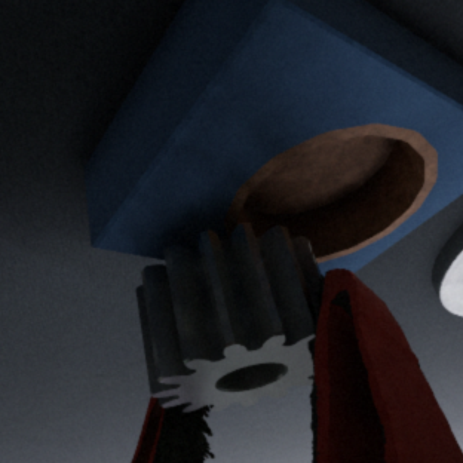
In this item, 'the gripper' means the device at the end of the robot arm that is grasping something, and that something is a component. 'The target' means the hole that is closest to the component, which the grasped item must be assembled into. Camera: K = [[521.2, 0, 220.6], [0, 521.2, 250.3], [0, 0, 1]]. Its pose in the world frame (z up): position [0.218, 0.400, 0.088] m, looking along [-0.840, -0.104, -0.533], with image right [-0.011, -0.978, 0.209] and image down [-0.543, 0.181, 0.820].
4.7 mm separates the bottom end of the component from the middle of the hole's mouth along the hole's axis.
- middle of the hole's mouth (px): x=330, y=207
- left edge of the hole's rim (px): x=239, y=237
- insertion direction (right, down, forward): [-0.21, -0.82, 0.53]
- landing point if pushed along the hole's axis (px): x=221, y=259
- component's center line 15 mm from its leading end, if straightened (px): x=240, y=333

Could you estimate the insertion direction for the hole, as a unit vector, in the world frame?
[0.00, 0.00, -1.00]

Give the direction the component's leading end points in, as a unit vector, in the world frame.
[0.01, 0.00, -1.00]

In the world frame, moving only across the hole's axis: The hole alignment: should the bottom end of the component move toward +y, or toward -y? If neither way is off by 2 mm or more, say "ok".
-y

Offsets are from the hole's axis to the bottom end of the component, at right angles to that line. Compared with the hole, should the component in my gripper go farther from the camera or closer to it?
It should go closer to the camera.

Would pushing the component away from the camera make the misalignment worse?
Yes
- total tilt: 0.5°
